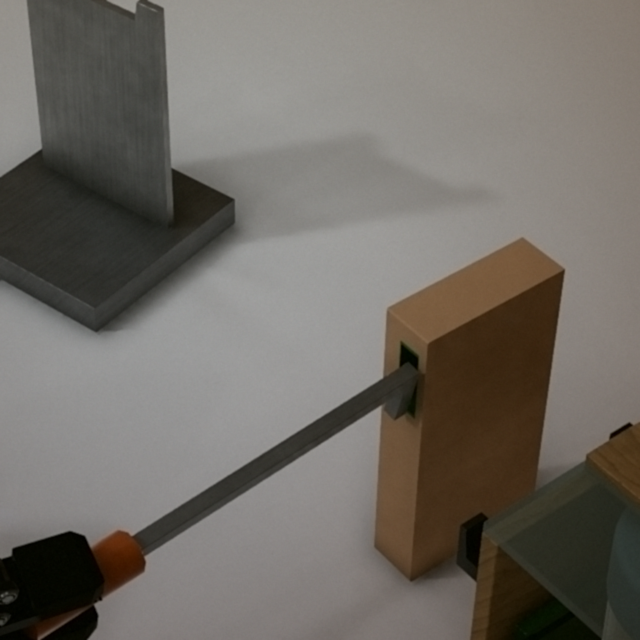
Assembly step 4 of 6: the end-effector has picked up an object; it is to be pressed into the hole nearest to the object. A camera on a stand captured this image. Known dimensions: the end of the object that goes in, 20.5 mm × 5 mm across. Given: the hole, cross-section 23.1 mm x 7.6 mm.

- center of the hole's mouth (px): [407, 380]
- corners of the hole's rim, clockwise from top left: [401, 343], [418, 358], [414, 415], [397, 401]
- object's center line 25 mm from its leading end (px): [343, 428]
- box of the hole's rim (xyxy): [397, 343, 418, 415]
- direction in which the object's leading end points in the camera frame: [0.75, -0.45, 0.49]
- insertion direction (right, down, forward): [0.79, -0.40, 0.46]
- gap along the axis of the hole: 1.6 mm
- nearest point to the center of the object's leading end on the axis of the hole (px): [403, 382]
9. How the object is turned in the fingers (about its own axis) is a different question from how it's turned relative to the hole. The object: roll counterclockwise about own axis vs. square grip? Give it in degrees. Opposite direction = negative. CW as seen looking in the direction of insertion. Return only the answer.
0.5
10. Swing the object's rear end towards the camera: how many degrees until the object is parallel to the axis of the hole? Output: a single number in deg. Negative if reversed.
-1.3
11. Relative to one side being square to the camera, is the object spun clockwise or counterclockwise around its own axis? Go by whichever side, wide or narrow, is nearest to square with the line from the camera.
counterclockwise
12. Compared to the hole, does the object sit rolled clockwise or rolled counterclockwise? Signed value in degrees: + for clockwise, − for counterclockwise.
13.1
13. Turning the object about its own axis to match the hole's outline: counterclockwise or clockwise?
counterclockwise
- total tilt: 3.4 degrees
